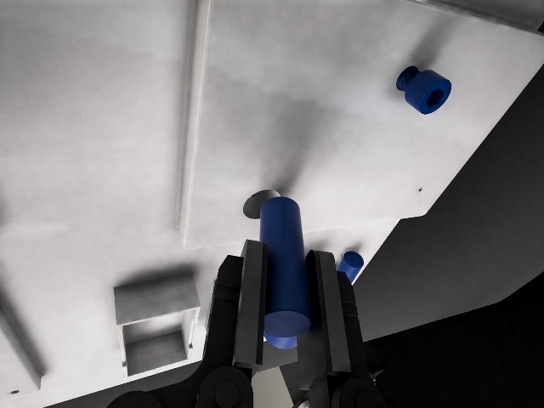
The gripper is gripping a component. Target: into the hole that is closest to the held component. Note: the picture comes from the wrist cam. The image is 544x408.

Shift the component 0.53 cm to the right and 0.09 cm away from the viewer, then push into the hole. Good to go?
No. That move goes the wrong way. Swing the component's rear end 18.0 degrees to the right and 13.5 degrees away from the viewer, pivoting on its leading end. Move the component 0.53 cm to the left and 0.09 cm away from the viewer. Then push it straight in.
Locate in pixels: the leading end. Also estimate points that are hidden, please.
[280, 211]
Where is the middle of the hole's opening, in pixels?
[262, 205]
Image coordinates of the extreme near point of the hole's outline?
[255, 193]
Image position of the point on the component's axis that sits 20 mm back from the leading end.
[281, 248]
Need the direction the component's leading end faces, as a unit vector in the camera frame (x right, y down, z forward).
[0.00, -0.65, 0.76]
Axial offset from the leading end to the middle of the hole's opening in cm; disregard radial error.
0.80 cm
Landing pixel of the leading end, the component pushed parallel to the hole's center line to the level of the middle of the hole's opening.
[272, 197]
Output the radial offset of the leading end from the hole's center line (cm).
0.54
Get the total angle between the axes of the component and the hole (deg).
22.4
